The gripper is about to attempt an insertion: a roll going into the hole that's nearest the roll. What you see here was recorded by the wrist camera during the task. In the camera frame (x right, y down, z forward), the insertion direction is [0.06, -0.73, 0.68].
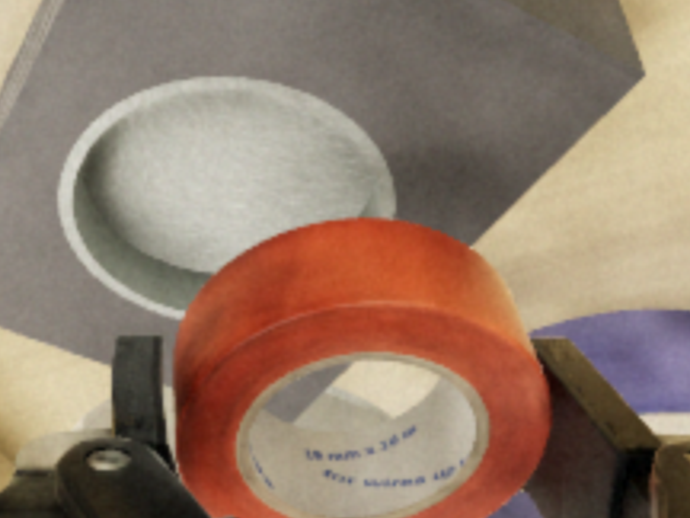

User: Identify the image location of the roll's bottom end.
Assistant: (344, 357)
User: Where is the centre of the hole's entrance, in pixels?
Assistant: (225, 214)
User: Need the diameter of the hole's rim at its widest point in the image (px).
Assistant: 308
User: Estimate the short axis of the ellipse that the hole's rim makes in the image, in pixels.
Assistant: 226
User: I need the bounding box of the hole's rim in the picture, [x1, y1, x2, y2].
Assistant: [73, 89, 380, 316]
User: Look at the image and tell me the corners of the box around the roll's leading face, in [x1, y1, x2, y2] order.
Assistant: [172, 215, 517, 473]
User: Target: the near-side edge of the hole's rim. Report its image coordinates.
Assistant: (219, 89)
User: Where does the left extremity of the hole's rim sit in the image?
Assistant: (72, 215)
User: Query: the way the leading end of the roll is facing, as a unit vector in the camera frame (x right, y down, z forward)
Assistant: [-0.01, -0.63, 0.78]
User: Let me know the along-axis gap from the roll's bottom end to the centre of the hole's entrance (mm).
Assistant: 32
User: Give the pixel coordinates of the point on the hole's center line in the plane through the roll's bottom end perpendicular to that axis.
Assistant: (217, 355)
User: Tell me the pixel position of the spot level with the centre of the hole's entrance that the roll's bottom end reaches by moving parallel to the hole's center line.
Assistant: (337, 214)
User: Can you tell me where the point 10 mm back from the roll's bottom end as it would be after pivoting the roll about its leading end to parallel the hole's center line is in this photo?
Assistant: (346, 408)
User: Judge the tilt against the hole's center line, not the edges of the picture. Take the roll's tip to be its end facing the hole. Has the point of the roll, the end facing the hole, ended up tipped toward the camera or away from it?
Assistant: Away from it
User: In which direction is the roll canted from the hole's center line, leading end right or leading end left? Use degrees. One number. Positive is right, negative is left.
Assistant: -5
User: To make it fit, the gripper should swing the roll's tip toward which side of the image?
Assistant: Right
